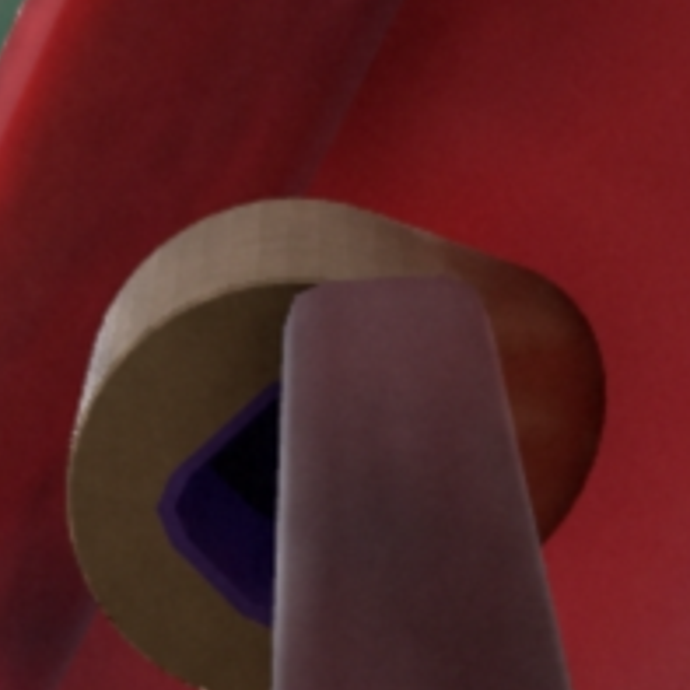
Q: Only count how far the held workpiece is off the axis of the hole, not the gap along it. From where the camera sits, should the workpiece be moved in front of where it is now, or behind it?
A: behind
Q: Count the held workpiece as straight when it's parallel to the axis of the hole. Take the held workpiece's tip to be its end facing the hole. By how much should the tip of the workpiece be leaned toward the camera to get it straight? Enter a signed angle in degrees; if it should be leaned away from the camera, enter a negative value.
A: 2°
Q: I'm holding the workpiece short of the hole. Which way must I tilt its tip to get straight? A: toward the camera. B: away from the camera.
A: A
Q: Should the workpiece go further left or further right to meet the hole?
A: left
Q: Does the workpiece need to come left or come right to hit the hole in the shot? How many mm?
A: Left, 8 mm
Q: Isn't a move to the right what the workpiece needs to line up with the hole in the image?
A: No
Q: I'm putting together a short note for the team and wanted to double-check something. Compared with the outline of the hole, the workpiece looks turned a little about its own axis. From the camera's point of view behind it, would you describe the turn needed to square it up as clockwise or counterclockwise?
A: Counterclockwise
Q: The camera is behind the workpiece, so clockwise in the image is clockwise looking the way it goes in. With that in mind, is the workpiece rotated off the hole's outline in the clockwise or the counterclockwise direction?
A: It's rotated off in the clockwise direction.
